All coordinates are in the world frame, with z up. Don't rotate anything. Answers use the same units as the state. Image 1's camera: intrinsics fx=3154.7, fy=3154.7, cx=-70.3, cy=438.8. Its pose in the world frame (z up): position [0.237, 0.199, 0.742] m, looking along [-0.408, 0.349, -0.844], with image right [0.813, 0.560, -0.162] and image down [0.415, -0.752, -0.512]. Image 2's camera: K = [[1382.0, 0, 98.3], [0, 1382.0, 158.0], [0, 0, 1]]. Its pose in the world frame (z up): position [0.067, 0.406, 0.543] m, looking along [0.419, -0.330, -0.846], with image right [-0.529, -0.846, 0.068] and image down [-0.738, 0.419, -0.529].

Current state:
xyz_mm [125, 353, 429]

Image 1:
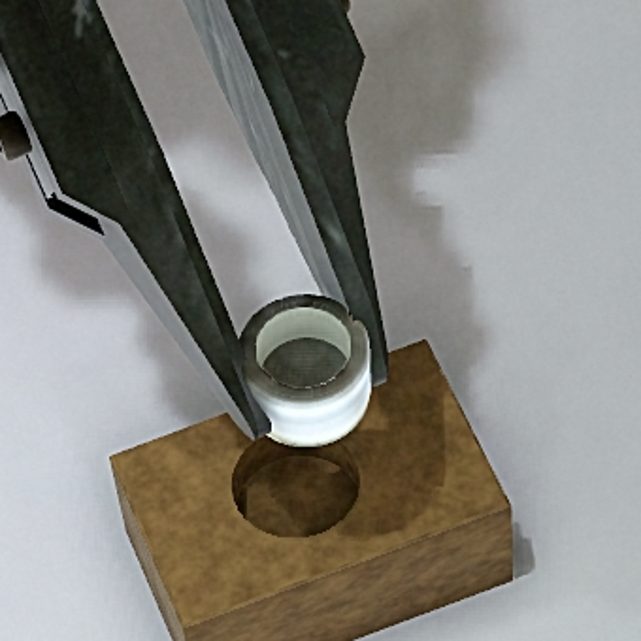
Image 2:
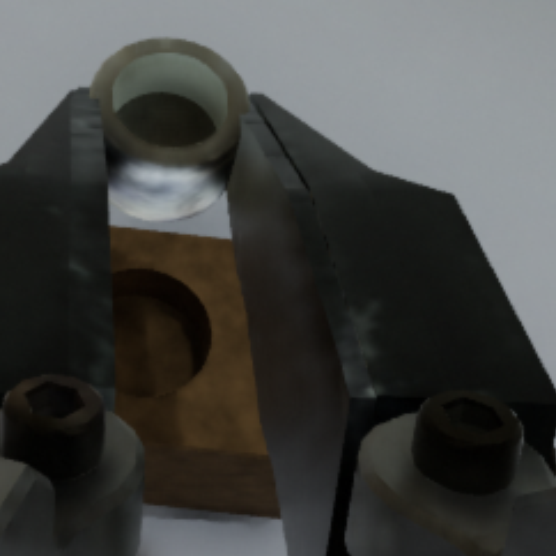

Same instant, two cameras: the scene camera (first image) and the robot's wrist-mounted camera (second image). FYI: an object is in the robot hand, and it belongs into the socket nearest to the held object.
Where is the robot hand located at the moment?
[125, 353, 429]
